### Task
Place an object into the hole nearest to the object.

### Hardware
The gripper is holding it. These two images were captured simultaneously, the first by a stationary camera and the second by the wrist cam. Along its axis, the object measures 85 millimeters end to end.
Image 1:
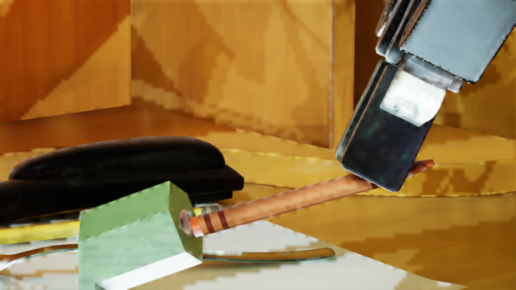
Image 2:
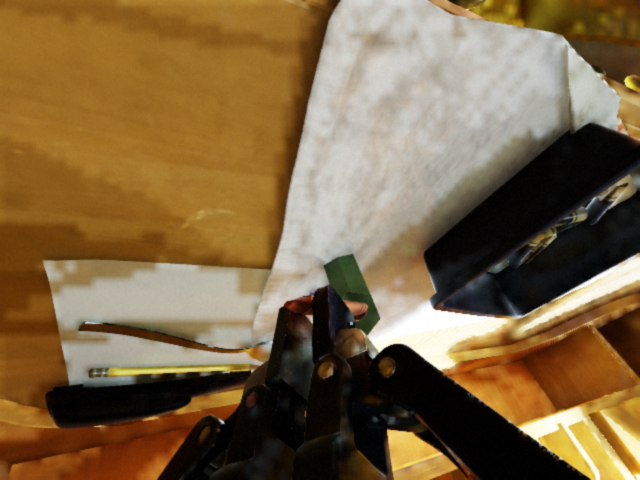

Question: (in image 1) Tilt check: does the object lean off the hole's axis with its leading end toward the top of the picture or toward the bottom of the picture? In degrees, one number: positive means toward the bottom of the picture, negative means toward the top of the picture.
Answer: -4

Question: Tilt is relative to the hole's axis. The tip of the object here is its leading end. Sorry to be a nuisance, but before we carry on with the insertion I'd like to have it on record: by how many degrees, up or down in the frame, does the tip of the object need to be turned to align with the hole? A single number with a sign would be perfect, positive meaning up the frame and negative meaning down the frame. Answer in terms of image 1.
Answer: -4°

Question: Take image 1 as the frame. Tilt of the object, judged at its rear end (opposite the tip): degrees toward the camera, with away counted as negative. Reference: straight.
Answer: -15°

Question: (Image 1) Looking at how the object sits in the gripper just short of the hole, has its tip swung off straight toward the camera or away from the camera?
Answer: Its tip has swung 15° toward the camera.

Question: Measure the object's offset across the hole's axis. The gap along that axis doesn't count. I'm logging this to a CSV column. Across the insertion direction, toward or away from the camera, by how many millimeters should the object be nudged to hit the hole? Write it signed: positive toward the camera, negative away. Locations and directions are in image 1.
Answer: -2.8

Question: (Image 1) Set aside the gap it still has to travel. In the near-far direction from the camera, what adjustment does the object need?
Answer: Move it farther from the camera.

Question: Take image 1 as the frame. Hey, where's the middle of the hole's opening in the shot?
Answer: (186, 221)

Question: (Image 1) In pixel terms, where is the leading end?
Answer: (191, 227)

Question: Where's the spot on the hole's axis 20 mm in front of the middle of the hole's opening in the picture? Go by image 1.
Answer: (239, 202)

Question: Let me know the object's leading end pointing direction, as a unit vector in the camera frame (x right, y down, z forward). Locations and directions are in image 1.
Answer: [-0.96, 0.26, -0.01]

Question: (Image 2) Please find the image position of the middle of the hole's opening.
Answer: (356, 314)

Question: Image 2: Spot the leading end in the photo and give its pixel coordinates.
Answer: (359, 309)

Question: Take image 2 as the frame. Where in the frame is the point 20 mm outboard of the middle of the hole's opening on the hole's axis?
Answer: (353, 314)

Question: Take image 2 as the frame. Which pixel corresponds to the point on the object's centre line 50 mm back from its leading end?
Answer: (325, 306)

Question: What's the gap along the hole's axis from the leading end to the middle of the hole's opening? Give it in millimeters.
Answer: 2.0 mm

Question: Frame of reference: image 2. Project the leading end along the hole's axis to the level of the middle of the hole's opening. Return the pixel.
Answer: (359, 309)

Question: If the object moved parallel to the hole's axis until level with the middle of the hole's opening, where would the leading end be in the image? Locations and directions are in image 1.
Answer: (186, 229)
